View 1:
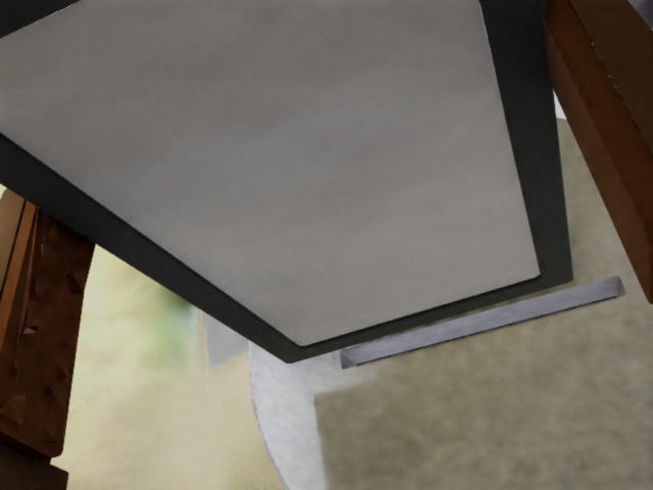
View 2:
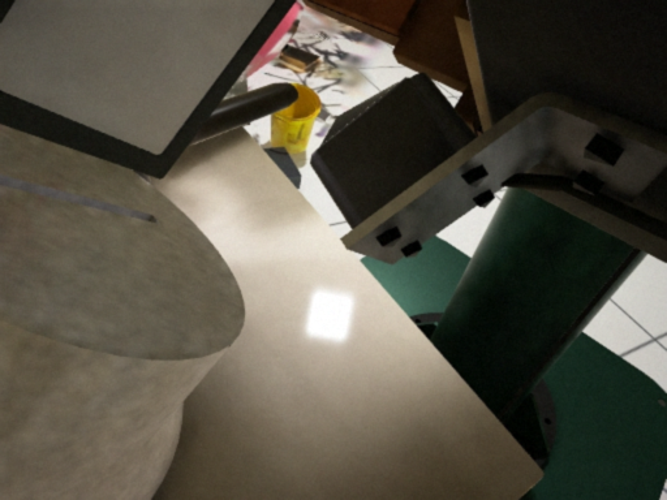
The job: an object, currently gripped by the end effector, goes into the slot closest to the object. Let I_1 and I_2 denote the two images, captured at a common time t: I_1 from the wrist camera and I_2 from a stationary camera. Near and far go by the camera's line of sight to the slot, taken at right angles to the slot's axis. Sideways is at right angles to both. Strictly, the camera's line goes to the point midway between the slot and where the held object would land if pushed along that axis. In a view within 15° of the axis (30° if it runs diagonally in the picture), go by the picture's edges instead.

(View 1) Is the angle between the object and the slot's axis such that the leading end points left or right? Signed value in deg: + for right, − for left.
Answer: 0
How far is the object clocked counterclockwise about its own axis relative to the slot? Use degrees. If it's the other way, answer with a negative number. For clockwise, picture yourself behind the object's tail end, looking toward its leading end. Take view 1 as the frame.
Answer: 1
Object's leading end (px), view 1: (422,319)
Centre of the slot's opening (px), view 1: (474,324)
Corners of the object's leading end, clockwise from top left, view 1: (285,353), (569,269), (574,281), (287,365)
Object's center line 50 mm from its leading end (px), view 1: (351,225)
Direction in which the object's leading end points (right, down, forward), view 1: [0.35, 0.40, 0.85]
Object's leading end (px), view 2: (66,144)
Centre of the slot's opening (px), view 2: (67,196)
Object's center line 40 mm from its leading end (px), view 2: (159,11)
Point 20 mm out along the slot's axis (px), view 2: (108,139)
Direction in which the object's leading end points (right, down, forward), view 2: [-0.64, 0.75, 0.16]
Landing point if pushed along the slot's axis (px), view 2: (34,189)
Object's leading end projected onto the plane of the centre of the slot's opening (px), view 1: (435,338)
